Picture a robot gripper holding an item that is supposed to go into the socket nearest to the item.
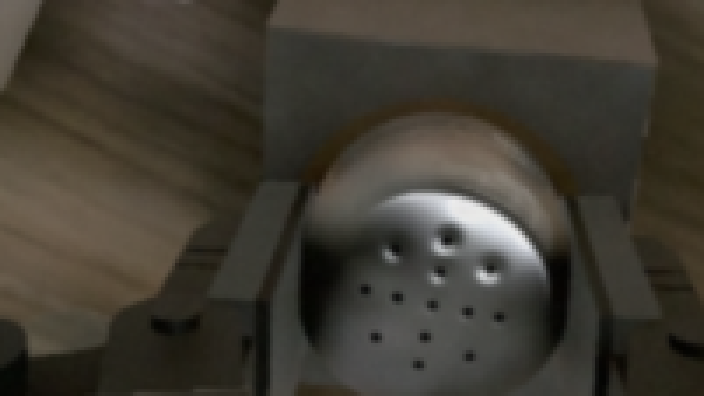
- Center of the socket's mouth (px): (438, 229)
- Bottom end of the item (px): (437, 230)
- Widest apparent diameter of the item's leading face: 249 px
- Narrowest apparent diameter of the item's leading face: 231 px
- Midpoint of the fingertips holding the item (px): (433, 279)
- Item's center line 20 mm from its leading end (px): (432, 303)
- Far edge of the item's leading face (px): (427, 344)
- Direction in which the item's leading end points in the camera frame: [0.02, -0.20, 0.98]
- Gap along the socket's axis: 5.7 mm
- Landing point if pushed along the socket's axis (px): (439, 207)
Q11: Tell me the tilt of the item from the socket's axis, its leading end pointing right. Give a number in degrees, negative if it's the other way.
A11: -1
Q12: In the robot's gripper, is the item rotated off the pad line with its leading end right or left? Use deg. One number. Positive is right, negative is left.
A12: 1
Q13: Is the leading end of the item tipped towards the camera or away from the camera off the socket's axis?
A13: Away
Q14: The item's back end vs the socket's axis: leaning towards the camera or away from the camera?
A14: Towards
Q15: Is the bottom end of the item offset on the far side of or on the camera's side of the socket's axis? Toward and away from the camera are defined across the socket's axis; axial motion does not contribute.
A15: Camera's side
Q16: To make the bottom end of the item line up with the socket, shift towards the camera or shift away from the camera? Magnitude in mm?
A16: Away, 3.7 mm
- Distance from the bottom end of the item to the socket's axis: 3.7 mm
